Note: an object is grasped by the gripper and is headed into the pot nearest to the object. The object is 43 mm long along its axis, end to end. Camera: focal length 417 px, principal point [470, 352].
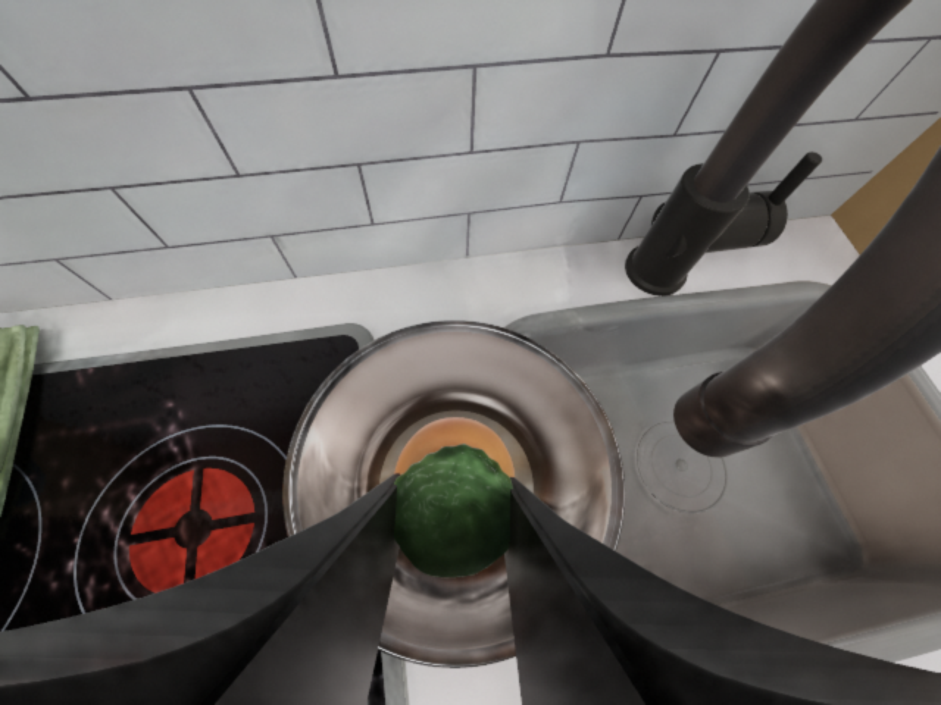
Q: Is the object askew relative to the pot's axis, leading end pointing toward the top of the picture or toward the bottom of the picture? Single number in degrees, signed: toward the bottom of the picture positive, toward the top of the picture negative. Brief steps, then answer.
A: Leading end at [455, 471]
30 mm back along its center line: [451, 499]
If it were straight, that would be at [457, 451]
The difference has a component of 46.3 px toward the bottom of the picture
At about 3.85 px/mm, that's 46.3 / 3.85 = 12.0 mm
Its rear end leans asin(12.0 / 30) = 24° that way, so its leading end points toward the top of the picture
Final answer: -24
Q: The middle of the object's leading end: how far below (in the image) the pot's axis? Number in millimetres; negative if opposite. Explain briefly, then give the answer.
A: Leading end at [455, 471], pot at [456, 462]
Gap along the axis ≈ 7.7 mm
Pushed straight in, it lands at [455, 475]
Its miss has a component of 12.9 px toward the bottom of the picture
Scale that way ≈ 2.88 px/mm
Offset = 12.9 / 2.88 = 4.5 mm
Final answer: 4.5
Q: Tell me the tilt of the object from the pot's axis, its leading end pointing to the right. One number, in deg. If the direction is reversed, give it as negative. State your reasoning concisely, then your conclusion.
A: Leading end at [455, 471]
30 mm back along its center line: [451, 499]
If it were straight, that would be at [457, 451]
The difference has a component of 4.8 px to the left
At about 3.75 px/mm, that's 4.8 / 3.75 = 1.3 mm
Its rear end leans asin(1.3 / 30) = 2° that way, so its leading end points to the right
Final answer: 2
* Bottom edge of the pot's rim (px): [453, 657]
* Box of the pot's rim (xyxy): [291, 326, 614, 654]
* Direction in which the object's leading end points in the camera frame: [0.00, 0.04, 1.00]
